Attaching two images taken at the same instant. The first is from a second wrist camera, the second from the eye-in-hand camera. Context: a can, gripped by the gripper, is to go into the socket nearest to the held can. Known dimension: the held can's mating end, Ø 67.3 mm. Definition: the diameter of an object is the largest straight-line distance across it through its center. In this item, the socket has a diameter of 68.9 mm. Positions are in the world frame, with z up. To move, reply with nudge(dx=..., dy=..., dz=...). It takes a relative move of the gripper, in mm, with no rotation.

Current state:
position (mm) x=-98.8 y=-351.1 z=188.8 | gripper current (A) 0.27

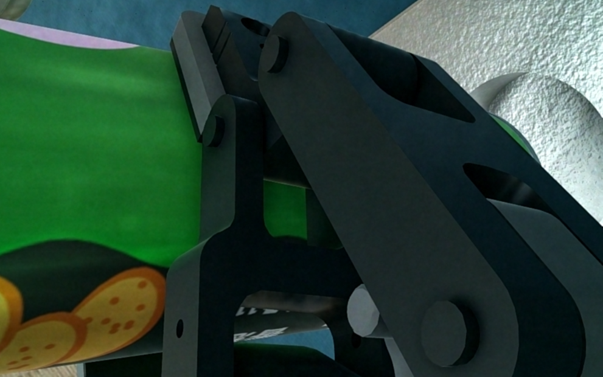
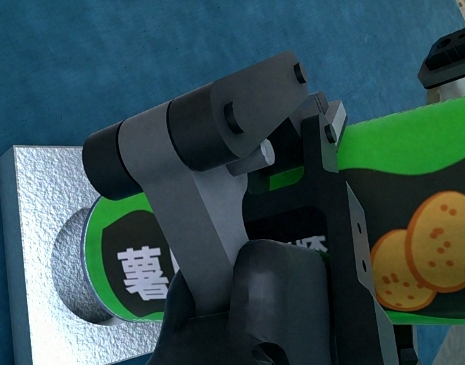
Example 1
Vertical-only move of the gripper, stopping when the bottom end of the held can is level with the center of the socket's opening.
nudge(dx=0.0, dy=0.0, dz=-44.6)
